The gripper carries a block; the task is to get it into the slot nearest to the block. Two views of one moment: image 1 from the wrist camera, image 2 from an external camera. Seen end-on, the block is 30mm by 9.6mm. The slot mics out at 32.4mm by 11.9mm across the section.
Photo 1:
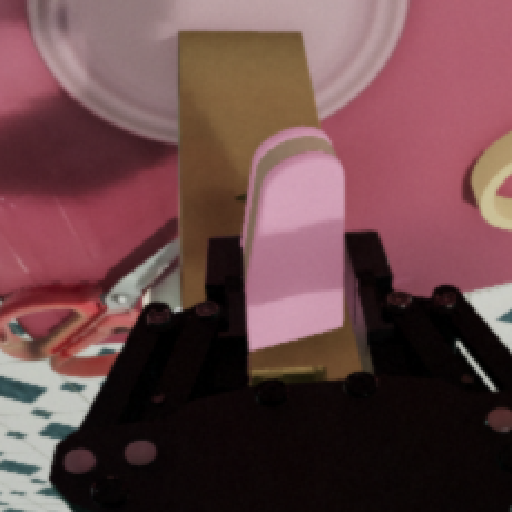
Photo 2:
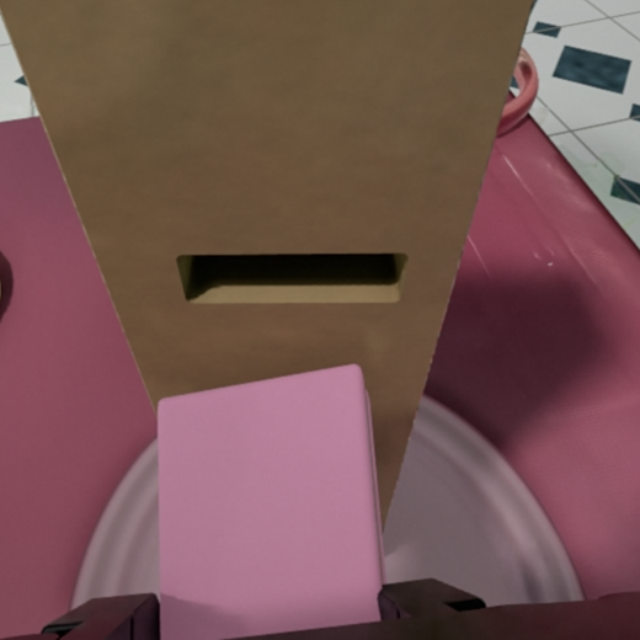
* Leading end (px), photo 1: (286, 327)
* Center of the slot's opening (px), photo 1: (271, 387)
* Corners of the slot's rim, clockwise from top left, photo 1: (211, 370), (326, 365), (331, 403), (213, 409)
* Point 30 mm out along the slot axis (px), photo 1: (283, 340)
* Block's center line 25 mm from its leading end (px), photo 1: (290, 284)
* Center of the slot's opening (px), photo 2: (291, 279)
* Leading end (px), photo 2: (264, 393)
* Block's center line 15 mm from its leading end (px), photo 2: (269, 502)
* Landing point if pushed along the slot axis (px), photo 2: (265, 330)
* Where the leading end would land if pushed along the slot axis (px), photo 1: (282, 344)

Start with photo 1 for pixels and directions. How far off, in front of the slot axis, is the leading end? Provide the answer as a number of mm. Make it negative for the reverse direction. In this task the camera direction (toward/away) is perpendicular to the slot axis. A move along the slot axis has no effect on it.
-15

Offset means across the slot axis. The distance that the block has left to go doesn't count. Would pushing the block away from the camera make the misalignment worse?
Yes

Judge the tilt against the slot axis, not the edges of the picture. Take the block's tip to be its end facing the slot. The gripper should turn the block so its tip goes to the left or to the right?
So the tip goes to the left.

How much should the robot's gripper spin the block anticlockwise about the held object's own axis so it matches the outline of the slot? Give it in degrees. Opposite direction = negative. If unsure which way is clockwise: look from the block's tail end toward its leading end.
-11

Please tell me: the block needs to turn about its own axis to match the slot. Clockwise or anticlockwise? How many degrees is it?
11° clockwise

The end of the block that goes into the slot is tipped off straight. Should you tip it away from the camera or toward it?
toward

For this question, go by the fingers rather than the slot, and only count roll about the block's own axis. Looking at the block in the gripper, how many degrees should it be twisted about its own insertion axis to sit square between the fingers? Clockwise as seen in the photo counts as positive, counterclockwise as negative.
13°

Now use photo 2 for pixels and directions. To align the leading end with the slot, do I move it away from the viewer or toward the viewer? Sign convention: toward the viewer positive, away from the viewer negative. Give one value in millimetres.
+14

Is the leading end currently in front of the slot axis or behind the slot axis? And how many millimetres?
14 mm behind

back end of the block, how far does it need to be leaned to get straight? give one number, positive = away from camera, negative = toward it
+2°

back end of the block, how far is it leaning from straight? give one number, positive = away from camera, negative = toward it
-2°

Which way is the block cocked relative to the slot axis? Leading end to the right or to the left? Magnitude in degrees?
4° left
